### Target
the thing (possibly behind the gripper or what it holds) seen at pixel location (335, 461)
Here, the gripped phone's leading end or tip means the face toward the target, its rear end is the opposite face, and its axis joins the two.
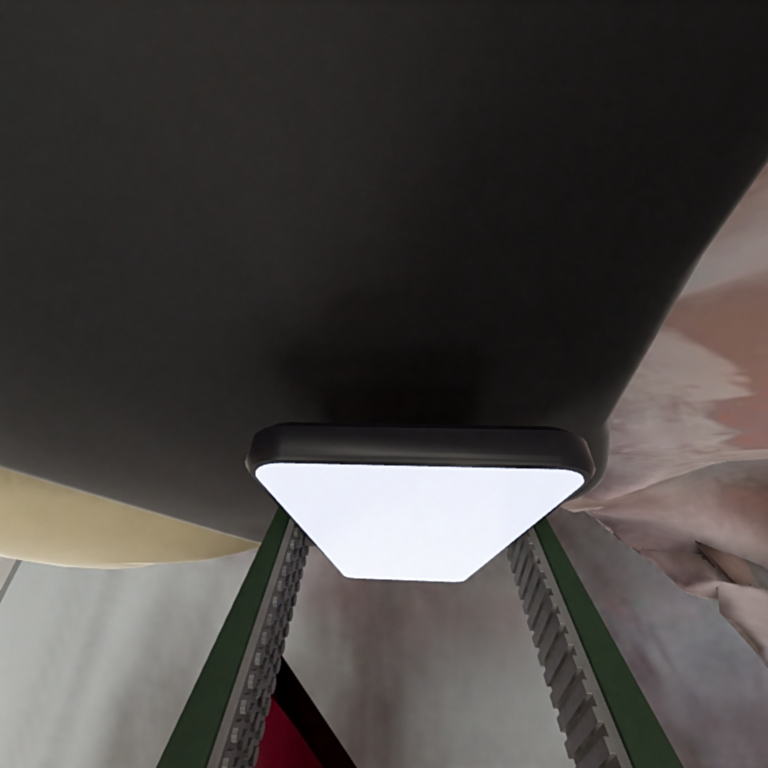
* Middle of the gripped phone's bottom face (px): (406, 527)
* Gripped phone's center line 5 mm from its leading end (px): (406, 540)
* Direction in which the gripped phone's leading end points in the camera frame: [0.04, -0.80, 0.60]
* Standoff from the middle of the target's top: 36.4 mm
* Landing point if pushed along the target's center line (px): (401, 443)
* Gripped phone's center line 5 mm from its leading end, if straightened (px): (407, 540)
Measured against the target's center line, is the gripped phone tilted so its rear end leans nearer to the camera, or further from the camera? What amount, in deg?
Further, 2 degrees
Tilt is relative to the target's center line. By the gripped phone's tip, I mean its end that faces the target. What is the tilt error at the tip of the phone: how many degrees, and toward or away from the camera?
2° toward the camera
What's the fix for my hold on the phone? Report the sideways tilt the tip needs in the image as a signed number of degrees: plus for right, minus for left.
-3°
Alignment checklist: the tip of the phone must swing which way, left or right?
left
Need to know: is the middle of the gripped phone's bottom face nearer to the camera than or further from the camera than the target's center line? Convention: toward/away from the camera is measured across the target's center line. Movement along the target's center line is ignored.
Nearer
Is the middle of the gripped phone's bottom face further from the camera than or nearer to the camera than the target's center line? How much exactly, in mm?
Nearer, 18.9 mm
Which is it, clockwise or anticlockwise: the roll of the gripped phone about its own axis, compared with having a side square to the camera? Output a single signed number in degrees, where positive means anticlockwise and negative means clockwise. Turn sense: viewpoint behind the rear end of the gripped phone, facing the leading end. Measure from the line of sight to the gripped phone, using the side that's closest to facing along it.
-1
